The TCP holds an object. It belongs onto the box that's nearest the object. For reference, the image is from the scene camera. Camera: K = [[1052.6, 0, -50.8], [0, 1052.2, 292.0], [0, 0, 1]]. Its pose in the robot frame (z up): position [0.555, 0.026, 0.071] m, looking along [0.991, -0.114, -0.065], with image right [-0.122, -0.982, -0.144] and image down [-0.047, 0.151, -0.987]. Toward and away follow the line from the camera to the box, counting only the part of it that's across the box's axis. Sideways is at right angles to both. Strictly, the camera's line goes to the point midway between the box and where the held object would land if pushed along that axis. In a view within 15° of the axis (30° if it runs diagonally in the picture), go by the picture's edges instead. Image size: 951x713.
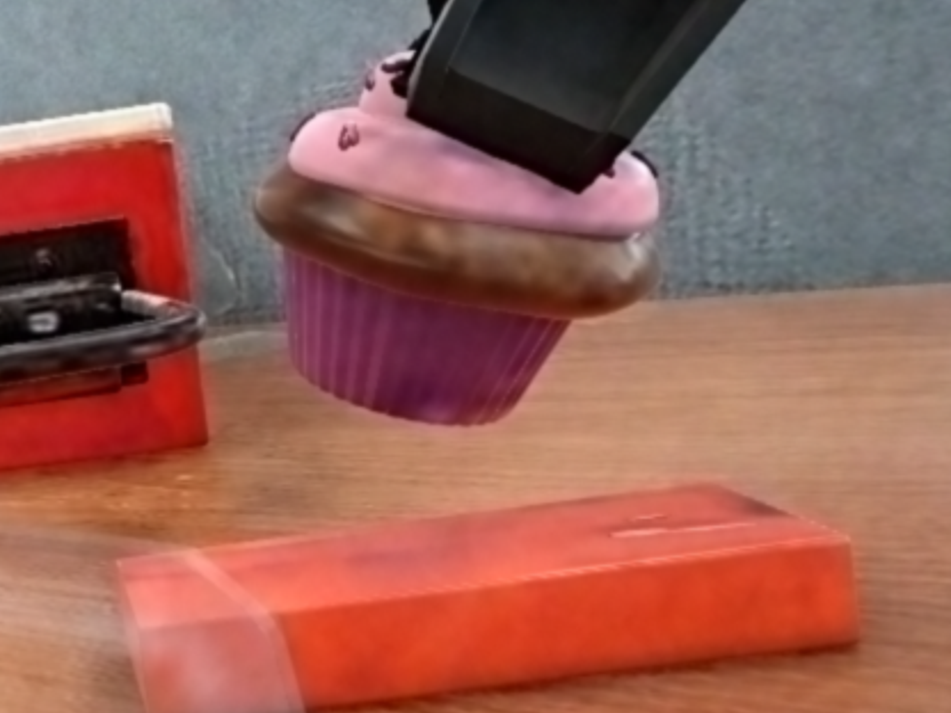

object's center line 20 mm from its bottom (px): (429, 254)
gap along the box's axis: 23 mm
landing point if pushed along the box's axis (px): (413, 535)
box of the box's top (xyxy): [112, 479, 859, 625]
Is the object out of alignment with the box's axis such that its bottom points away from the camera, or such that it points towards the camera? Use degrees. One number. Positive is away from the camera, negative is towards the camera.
8
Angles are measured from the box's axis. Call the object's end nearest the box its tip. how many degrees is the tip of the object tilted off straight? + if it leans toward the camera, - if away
-8°
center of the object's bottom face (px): (395, 384)
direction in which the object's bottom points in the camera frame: [-0.11, 0.95, 0.31]
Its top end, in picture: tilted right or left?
right
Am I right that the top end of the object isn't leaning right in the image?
No
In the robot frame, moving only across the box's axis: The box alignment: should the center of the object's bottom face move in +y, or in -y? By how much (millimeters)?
1 mm -y
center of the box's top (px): (445, 546)
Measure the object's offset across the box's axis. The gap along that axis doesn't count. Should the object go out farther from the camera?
No
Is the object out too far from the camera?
Yes
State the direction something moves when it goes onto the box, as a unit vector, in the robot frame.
[0.00, 0.00, -1.00]
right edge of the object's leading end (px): (511, 410)
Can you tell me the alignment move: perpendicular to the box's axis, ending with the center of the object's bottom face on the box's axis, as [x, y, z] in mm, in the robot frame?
[-6.4, -1.1, 0.0]
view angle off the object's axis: 71°
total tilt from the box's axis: 20°
